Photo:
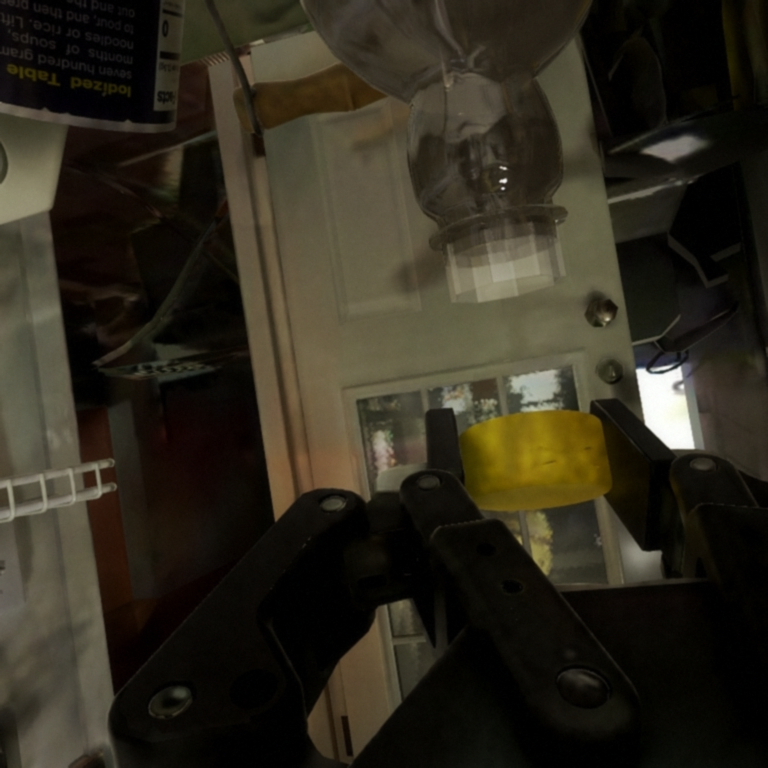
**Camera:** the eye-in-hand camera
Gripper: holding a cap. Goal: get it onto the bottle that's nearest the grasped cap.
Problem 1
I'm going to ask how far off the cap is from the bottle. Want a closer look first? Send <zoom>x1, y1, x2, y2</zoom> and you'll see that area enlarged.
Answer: <zoom>270, 140, 660, 530</zoom>
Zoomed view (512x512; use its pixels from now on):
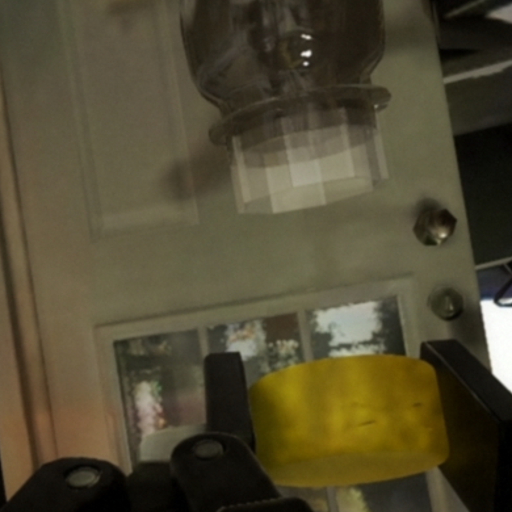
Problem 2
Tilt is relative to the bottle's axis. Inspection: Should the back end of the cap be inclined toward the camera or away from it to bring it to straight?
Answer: The back end should be inclined 19° away from the camera.
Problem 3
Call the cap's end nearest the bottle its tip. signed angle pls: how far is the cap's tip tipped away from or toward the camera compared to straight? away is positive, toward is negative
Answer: +19°
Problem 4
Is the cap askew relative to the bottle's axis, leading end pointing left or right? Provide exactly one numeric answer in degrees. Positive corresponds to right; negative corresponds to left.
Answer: 1
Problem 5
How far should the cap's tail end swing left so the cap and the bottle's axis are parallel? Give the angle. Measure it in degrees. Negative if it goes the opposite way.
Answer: -1
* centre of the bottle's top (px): (311, 197)
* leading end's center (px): (339, 383)
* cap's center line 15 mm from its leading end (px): (351, 463)
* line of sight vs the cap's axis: 74 degrees
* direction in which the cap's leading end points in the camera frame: [-0.06, -0.93, 0.36]
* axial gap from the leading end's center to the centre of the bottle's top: 35.7 mm
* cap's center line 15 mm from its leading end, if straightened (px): (352, 464)
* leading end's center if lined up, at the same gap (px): (342, 382)
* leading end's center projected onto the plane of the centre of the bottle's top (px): (307, 196)
